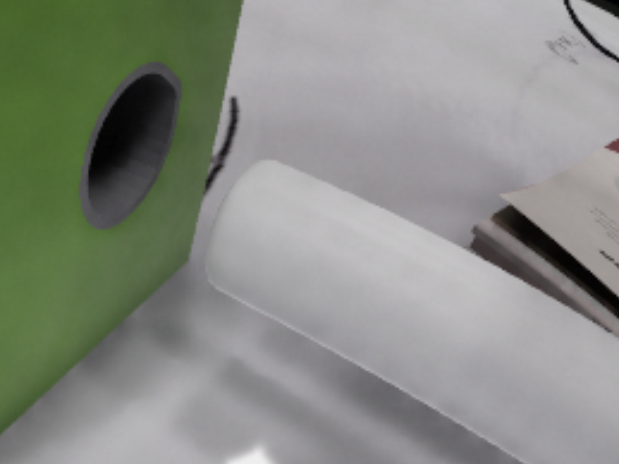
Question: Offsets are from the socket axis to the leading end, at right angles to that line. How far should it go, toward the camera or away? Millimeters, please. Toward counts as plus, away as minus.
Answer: +9.7 mm

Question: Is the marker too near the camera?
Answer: No

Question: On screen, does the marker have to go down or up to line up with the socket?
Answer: Up

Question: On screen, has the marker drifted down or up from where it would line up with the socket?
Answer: Down

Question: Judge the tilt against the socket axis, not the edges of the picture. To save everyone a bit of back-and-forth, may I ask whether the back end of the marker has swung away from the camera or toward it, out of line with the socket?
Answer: Toward
